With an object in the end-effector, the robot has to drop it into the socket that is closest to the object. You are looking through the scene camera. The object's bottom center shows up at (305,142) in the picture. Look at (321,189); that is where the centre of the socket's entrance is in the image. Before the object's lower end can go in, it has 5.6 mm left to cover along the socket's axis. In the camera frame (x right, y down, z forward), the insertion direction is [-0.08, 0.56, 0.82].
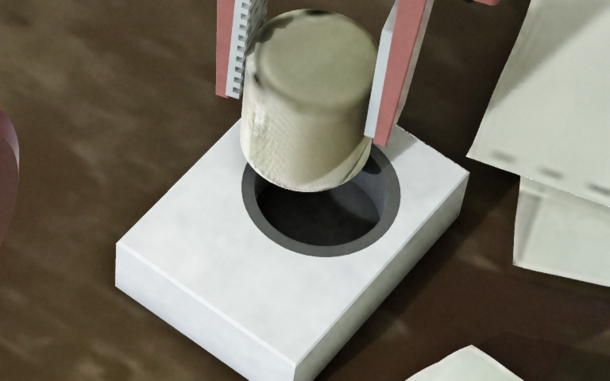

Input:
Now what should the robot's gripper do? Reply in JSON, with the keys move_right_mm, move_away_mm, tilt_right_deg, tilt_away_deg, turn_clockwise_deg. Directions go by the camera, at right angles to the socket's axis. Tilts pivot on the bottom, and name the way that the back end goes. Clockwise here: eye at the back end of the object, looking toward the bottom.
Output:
{"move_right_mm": 6.6, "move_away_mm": -11.8, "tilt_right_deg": 1, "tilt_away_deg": -3, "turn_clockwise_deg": 0}
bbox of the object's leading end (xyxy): [239, 91, 370, 194]
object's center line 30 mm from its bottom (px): (312,75)
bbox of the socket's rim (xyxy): [254, 135, 387, 246]
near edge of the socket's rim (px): (313,245)
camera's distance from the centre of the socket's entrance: 63.4 cm
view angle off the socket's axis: 34.7°
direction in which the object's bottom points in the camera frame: [-0.07, 0.60, 0.80]
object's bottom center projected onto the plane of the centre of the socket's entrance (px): (303,153)
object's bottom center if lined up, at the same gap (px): (323,178)
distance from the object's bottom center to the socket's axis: 13.6 mm
